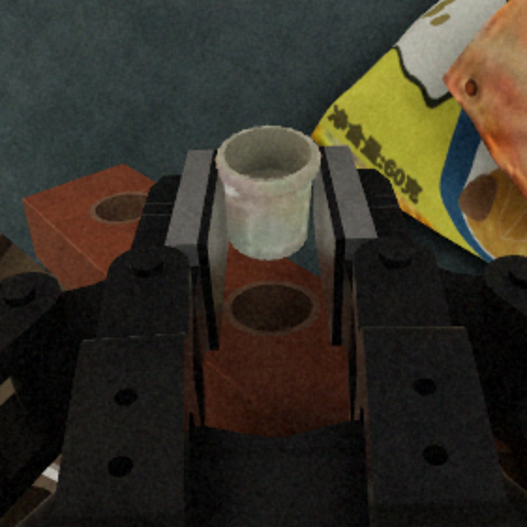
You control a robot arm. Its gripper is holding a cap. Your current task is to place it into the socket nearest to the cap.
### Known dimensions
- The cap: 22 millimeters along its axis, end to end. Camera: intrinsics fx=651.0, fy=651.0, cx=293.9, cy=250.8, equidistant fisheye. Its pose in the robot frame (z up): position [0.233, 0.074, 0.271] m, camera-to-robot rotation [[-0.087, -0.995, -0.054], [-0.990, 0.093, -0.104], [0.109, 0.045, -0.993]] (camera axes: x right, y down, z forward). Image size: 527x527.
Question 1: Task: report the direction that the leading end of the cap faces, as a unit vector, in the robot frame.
[-0.75, -0.01, -0.66]
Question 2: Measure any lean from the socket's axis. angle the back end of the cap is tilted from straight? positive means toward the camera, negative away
+13°
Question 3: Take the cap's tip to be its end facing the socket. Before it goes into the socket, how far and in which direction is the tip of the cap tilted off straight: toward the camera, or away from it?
13° away from the camera
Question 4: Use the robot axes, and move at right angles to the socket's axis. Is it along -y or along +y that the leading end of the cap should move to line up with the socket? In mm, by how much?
-y, 0.1 mm
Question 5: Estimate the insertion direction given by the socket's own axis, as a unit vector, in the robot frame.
[-0.88, 0.01, -0.47]
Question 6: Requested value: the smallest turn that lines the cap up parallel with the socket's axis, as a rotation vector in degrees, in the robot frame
[1, 13, -1]
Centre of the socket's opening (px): (271, 306)
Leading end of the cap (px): (267, 237)
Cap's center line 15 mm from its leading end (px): (265, 181)
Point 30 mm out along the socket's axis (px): (266, 184)
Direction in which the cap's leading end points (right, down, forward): [0.00, 0.72, 0.69]
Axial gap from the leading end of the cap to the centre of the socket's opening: 17.5 mm
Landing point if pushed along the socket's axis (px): (271, 305)
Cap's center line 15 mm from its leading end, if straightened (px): (265, 172)
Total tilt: 13°
